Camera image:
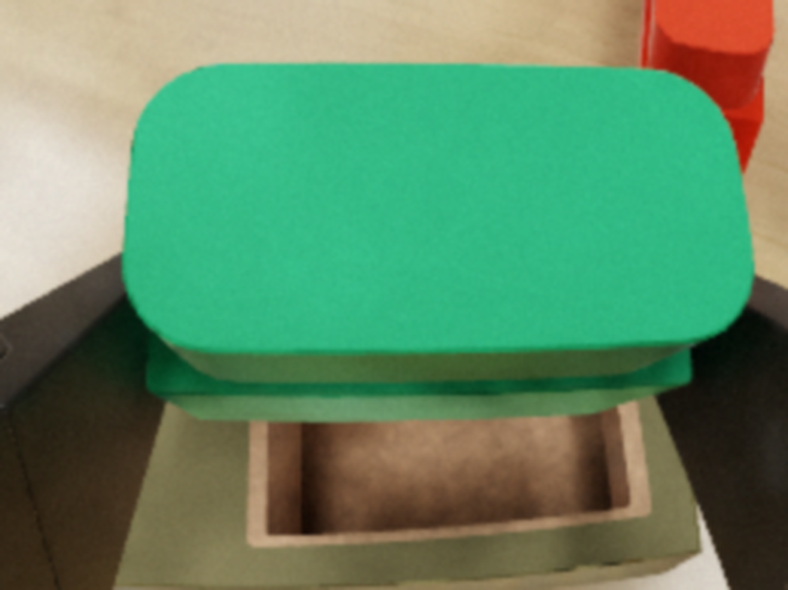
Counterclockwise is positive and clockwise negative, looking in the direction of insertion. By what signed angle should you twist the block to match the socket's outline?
+2°
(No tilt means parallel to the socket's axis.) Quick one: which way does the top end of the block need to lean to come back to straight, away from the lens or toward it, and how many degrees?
Away from the lens, 15°
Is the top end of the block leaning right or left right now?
Right
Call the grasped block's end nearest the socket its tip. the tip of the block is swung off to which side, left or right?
left
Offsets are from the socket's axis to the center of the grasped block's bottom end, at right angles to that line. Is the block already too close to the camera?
No
